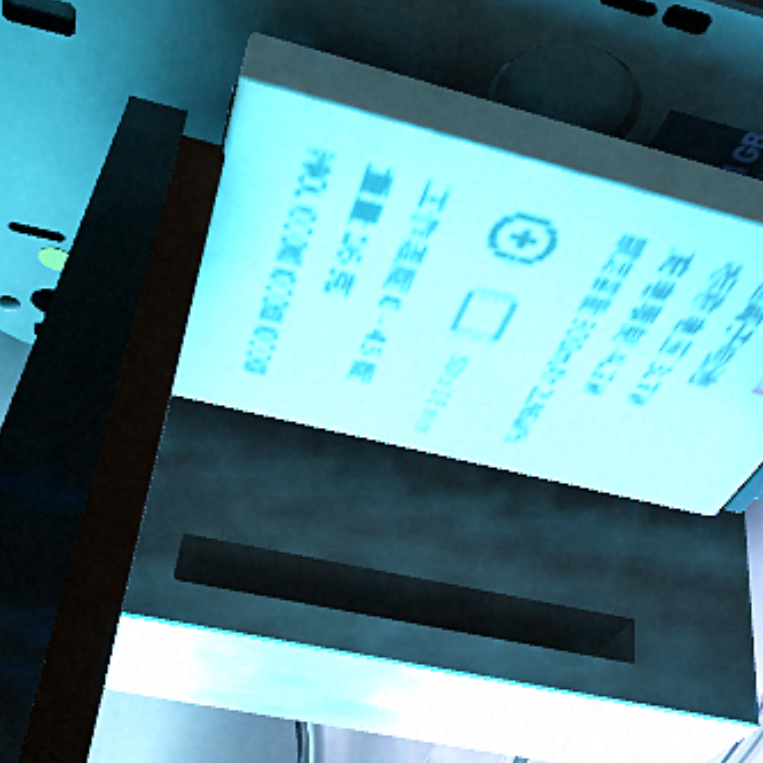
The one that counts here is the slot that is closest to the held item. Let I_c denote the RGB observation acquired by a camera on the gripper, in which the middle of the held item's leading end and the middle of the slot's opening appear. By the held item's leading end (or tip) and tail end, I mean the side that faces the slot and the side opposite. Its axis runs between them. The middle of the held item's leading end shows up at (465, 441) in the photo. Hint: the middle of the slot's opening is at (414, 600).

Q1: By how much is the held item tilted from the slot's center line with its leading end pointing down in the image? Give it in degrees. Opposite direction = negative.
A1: 5.8
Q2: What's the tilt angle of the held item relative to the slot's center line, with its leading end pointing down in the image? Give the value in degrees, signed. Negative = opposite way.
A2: 5.8
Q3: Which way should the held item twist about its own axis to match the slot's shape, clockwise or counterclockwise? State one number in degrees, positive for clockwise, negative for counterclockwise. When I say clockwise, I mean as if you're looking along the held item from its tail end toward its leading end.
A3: 0.1
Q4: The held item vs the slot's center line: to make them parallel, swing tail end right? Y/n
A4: no
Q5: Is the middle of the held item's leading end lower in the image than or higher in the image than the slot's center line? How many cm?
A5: higher, 0.01 cm
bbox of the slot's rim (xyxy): [172, 532, 634, 664]
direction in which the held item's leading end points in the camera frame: [-0.31, 0.60, 0.74]
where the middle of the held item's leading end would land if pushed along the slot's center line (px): (374, 595)
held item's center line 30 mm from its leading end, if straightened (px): (594, 223)
